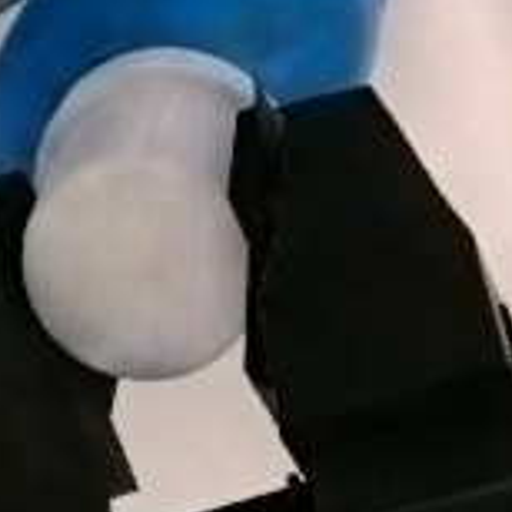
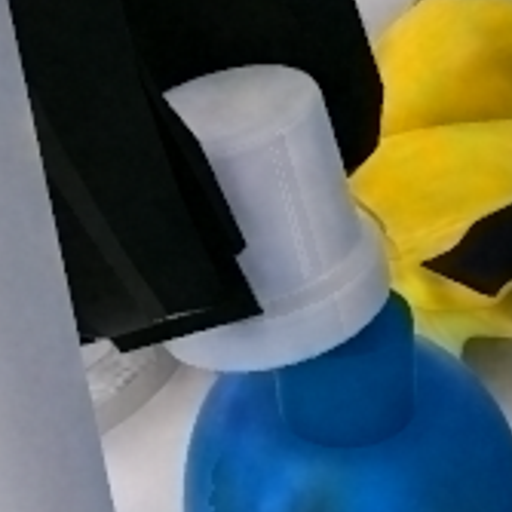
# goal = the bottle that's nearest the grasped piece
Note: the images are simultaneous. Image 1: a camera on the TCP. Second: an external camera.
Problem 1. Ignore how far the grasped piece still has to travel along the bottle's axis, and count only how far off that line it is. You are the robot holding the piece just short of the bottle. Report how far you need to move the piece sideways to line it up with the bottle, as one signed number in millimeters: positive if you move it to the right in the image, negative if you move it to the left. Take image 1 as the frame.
-6.3 mm
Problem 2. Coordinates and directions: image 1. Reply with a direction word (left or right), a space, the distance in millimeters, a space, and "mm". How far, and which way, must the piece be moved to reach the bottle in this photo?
left 6.3 mm
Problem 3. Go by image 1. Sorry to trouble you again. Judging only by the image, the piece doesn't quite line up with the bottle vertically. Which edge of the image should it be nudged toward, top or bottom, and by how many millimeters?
Top, 3.3 mm
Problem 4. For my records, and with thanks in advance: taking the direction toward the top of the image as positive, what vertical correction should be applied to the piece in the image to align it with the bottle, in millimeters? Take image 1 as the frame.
+3.3 mm
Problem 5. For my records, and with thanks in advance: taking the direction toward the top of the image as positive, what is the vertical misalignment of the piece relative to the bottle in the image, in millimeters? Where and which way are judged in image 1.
-3.3 mm
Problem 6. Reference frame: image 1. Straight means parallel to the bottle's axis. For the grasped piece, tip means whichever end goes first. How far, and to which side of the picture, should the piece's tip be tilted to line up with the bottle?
4.5° to the right
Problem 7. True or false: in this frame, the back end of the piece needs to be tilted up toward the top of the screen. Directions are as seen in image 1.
True
